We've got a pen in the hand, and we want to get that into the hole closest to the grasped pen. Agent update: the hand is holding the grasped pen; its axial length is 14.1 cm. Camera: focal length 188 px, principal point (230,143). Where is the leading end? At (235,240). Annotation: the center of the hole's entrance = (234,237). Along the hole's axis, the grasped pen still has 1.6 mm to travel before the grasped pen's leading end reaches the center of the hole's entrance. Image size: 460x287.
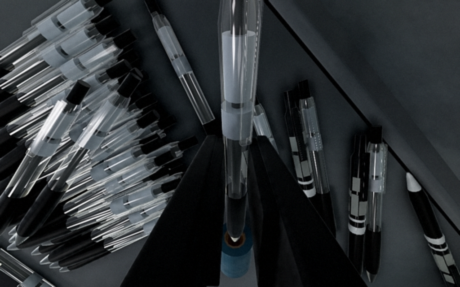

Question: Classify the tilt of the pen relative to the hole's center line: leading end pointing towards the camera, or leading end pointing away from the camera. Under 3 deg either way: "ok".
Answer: Away

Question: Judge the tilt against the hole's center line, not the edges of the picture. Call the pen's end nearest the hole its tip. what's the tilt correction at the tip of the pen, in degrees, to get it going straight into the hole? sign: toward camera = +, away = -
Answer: +6°

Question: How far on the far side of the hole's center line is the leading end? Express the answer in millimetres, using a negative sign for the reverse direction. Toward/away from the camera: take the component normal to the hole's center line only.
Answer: -3

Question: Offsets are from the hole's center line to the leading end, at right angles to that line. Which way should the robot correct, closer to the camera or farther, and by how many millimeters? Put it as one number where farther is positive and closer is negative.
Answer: +3 mm
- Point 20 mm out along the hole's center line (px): (235,220)
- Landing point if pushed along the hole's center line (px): (235,241)
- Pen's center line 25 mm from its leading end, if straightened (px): (235,218)
